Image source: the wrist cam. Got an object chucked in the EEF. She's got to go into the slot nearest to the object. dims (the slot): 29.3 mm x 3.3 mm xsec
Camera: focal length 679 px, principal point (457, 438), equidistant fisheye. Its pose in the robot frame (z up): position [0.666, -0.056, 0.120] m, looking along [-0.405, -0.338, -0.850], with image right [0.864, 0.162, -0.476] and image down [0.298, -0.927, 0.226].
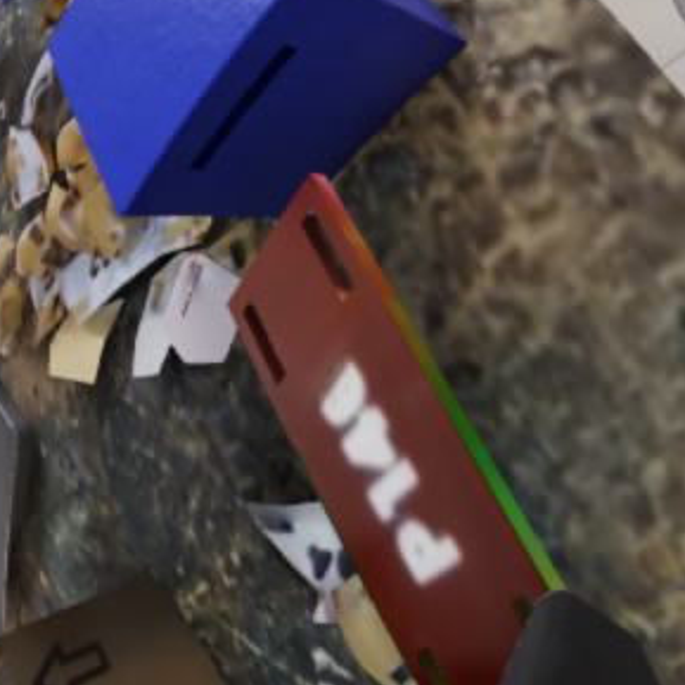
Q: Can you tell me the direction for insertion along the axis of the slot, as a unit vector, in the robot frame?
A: [-0.74, 0.67, 0.00]
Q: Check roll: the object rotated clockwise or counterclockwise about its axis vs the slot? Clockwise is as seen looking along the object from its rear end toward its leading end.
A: Counterclockwise
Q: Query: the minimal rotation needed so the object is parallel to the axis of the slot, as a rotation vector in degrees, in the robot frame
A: [6, 7, -3]
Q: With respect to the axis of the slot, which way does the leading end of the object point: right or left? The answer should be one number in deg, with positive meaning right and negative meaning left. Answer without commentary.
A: 3
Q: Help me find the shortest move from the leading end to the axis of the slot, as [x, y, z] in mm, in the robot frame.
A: [2.8, 3.1, -5.3]
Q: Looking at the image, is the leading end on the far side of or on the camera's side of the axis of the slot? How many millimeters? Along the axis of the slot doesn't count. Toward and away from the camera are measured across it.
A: 2.0 mm to the camera's side
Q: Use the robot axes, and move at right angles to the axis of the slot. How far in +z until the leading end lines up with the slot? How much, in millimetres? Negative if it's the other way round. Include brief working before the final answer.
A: Move right ≈ 6.4 mm, along [0.55, 0.61, -0.57]
Move away from the camera ≈ 2.0 mm, along [-0.38, -0.42, -0.82]
z: 6.4 × -0.57 + 2.0 × -0.82 = -5.3 mm
So: -5.3
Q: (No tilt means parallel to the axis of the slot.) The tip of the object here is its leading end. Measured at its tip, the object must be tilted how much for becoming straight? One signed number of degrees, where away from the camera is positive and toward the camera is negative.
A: -9°
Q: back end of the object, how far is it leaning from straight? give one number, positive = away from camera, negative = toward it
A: -9°
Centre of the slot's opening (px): (239, 110)
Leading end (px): (271, 243)
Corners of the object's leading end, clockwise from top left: (310, 173), (324, 175), (239, 303), (226, 304)
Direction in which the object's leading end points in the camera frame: [-0.48, -0.84, 0.23]
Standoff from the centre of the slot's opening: 26.5 mm
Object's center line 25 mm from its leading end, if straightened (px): (353, 380)
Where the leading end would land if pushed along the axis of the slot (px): (202, 125)
